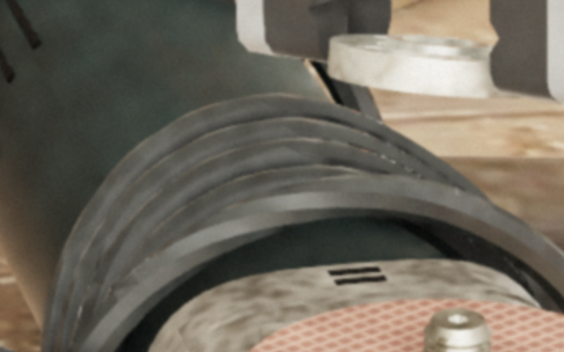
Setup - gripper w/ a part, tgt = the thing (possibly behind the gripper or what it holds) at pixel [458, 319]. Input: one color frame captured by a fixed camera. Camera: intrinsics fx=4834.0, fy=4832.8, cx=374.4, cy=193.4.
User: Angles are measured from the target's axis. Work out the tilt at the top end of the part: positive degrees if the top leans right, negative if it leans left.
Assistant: +3.1°
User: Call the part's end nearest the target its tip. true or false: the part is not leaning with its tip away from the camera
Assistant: true
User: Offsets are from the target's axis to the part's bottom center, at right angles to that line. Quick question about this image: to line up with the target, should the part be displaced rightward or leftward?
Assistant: It should be displaced rightward.
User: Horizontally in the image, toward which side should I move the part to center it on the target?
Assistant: The right.
